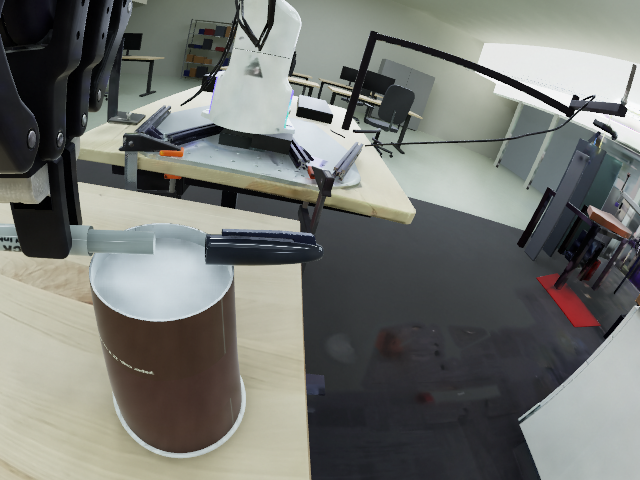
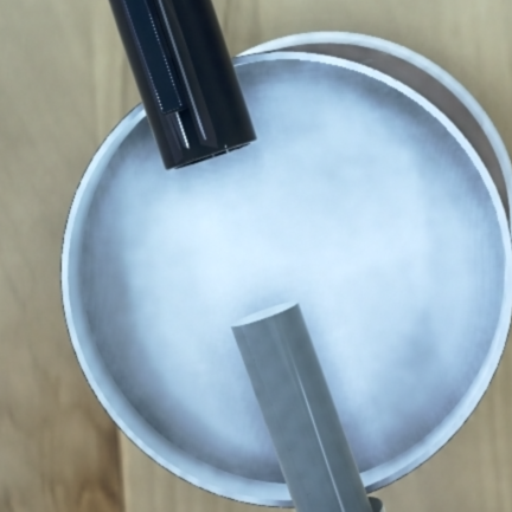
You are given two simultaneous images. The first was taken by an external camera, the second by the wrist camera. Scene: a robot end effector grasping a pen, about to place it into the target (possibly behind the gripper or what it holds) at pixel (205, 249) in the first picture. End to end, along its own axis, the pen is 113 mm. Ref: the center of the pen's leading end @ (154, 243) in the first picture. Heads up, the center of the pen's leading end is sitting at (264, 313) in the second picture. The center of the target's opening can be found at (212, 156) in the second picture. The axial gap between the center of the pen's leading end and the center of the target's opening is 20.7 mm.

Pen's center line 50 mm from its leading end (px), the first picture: (41, 238)
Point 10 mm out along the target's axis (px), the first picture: (180, 248)
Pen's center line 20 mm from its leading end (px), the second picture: (318, 466)
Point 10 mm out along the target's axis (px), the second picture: (237, 230)
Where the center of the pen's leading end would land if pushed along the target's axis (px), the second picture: (211, 155)
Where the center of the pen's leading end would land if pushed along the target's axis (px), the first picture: (205, 244)
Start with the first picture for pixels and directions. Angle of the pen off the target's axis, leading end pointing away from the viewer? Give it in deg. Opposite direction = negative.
+1
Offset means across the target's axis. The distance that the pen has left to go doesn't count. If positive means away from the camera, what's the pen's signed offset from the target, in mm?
-1.7 mm
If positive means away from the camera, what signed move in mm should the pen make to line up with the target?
+1.7 mm
